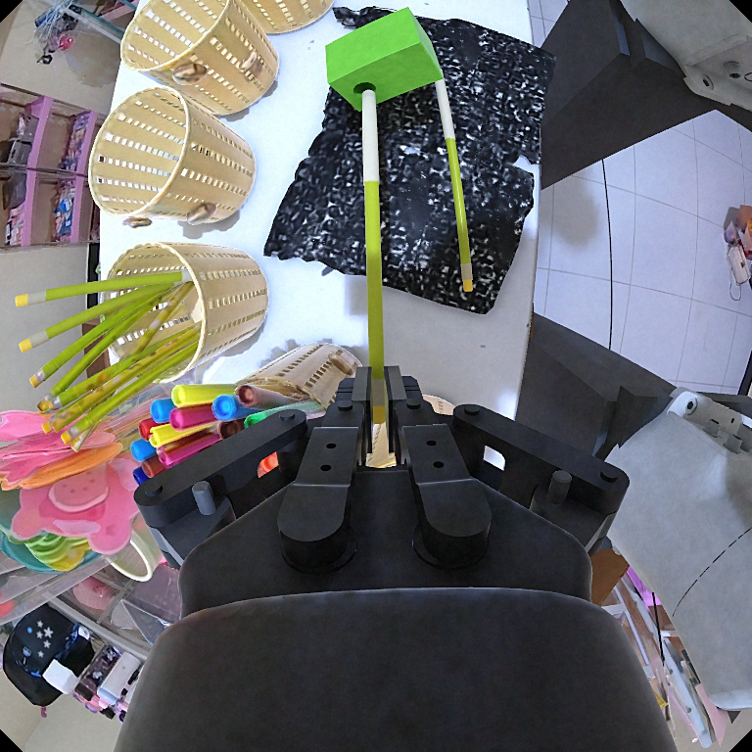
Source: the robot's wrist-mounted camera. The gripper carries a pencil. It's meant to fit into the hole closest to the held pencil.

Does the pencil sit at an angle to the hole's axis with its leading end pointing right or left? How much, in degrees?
right, 5°

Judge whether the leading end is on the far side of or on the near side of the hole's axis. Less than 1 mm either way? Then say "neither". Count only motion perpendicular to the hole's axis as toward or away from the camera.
neither

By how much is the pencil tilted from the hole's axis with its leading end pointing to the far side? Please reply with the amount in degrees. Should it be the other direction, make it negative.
-2

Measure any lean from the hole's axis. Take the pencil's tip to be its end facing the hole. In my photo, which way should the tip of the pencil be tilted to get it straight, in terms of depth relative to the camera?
Away from the camera
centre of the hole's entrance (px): (364, 90)
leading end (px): (368, 92)
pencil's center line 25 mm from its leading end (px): (369, 124)
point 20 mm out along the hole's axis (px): (368, 113)
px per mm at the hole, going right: 1.8
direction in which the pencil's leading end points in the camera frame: [-0.03, -1.00, -0.03]
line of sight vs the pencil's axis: 46°
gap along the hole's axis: 2.6 mm
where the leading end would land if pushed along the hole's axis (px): (368, 89)
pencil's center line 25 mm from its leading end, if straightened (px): (373, 123)
